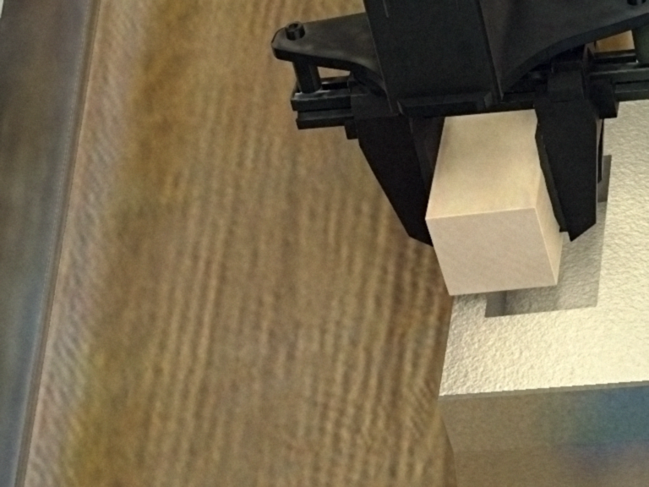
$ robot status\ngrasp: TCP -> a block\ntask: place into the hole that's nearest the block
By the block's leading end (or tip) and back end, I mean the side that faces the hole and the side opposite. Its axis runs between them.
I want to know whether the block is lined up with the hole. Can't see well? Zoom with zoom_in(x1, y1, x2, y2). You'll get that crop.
zoom_in(319, 20, 649, 350)
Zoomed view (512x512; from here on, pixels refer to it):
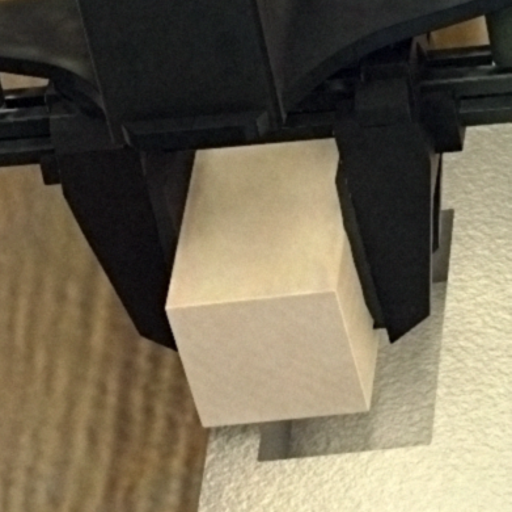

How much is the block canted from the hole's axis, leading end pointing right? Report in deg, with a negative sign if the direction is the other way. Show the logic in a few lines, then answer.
Leading end at [304, 304]
20 mm back along its center line: [281, 219]
If it were straight, that would be at [281, 219]
The difference has a component of 0.0 px left
At about 5.7 px/mm, that's 0.0 / 5.7 = 0.0 mm
Its back end leans asin(0.0 / 20) = 0° that way
Answer: 0

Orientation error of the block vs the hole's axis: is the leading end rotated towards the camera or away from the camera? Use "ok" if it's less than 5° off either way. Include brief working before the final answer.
Leading end at [304, 304]
20 mm back along its center line: [281, 219]
If it were straight, that would be at [281, 219]
The difference has a component of 0.5 px away from the camera
At about 3.57 px/mm, that's 0.5 / 3.57 = 0.1 mm
Its back end leans asin(0.1 / 20) = 0° that way
Answer: ok

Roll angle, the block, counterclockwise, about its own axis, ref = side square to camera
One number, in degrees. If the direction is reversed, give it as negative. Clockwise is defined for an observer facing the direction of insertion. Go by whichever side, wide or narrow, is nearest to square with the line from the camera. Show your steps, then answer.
Across its leading end, its midline runs from [223, 311] to [385, 297]
Square to the camera, that would run from [224, 326] to [384, 282]
So it's rolled about 16° clockwise
Answer: -16

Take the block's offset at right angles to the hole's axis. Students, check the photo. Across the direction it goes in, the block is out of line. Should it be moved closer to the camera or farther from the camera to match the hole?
Closer

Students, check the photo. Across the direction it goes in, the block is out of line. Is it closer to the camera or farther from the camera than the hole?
Farther

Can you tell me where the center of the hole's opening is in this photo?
[358, 331]

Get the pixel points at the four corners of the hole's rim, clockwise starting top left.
[291, 224], [454, 208], [431, 448], [256, 462]

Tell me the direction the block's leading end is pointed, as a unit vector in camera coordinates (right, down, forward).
[0.25, 0.74, 0.63]

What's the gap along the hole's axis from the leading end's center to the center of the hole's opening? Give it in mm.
5.8 mm

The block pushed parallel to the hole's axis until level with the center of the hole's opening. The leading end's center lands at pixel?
[310, 327]

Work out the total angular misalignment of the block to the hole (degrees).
0°
